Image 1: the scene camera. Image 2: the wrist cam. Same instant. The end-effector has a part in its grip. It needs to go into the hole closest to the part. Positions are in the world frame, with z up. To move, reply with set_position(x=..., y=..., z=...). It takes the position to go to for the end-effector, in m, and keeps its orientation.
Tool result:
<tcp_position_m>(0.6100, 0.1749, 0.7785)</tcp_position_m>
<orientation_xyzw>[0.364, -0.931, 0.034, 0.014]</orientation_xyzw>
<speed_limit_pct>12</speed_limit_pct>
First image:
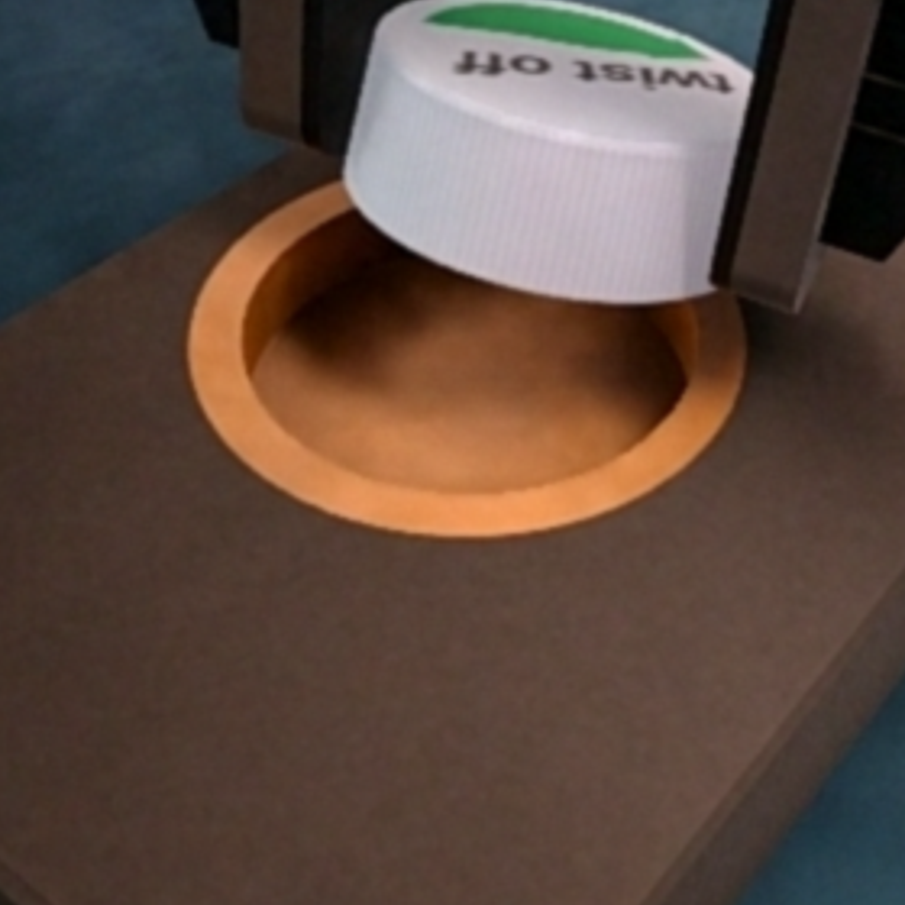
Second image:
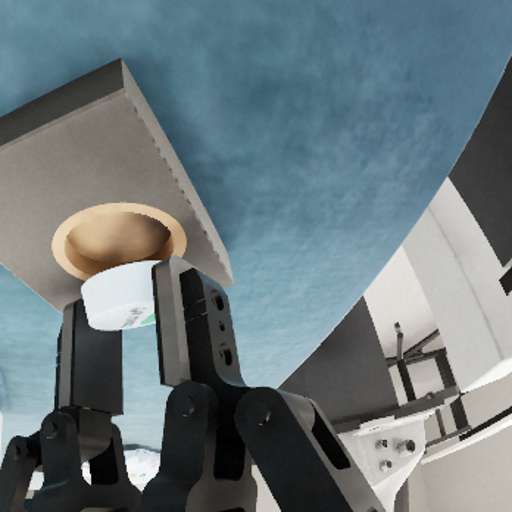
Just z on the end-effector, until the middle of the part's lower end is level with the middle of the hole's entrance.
set_position(x=0.6100, y=0.1749, z=0.7715)
